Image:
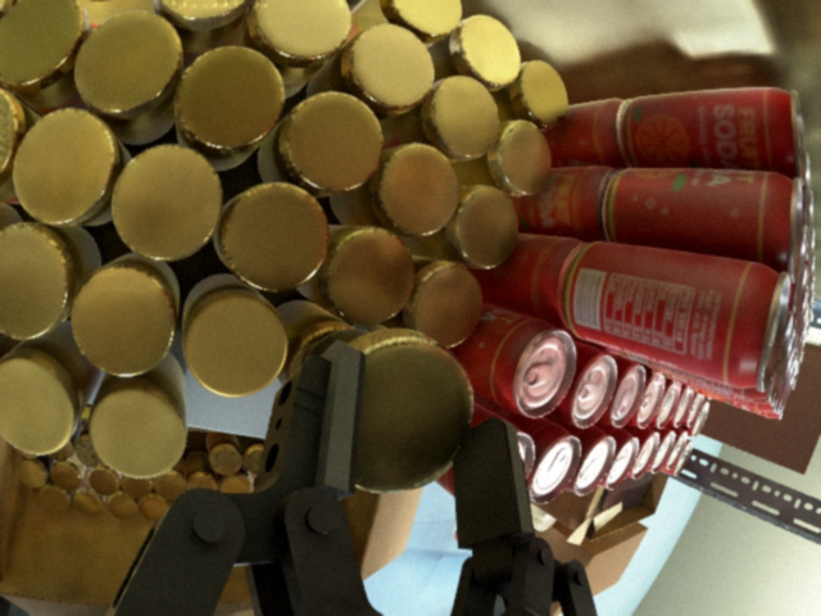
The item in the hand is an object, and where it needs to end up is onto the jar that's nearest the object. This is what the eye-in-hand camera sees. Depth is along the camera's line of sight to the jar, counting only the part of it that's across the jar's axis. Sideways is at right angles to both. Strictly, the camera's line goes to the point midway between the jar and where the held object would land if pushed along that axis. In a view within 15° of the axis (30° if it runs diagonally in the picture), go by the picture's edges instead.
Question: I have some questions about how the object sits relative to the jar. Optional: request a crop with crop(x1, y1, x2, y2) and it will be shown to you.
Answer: crop(130, 210, 480, 560)
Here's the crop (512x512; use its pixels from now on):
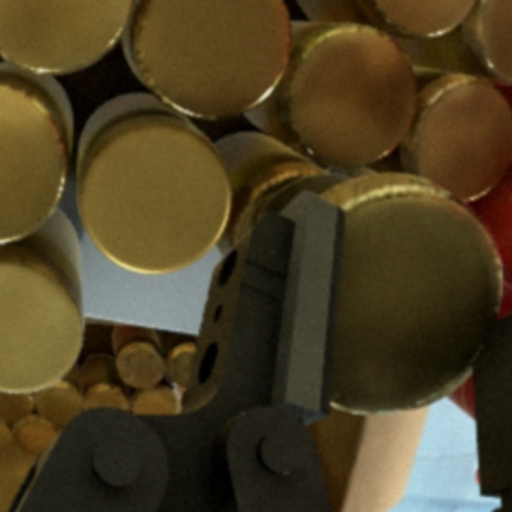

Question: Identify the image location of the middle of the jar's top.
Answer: (429, 337)

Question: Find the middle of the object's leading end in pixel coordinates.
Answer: (379, 291)

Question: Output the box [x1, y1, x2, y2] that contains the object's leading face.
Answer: [260, 172, 482, 395]

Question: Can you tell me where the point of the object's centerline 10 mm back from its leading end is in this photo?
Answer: (399, 308)

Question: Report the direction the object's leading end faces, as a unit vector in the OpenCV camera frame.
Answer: [-0.43, -0.13, 0.89]

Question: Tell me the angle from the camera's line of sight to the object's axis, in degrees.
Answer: 31.5°

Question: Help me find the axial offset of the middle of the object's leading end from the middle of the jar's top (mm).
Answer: 7.0 mm

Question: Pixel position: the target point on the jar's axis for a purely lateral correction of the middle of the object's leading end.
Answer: (445, 350)

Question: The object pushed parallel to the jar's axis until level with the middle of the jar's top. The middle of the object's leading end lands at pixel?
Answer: (364, 278)

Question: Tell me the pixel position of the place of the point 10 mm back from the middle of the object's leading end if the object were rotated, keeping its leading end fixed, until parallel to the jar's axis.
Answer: (403, 311)

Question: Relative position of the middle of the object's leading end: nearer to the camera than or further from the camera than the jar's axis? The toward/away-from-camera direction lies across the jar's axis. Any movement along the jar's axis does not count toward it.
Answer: Nearer

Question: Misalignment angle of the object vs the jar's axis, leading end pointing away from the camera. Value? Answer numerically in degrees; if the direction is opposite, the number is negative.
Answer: 6.4

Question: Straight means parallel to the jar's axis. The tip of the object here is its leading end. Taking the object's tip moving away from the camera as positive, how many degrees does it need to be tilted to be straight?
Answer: -6.4°

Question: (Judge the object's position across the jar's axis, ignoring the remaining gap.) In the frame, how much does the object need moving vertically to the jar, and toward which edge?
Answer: 0.9 mm, toward the bottom edge

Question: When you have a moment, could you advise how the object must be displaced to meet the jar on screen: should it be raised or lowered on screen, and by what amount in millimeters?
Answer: Lowered, 0.9 mm
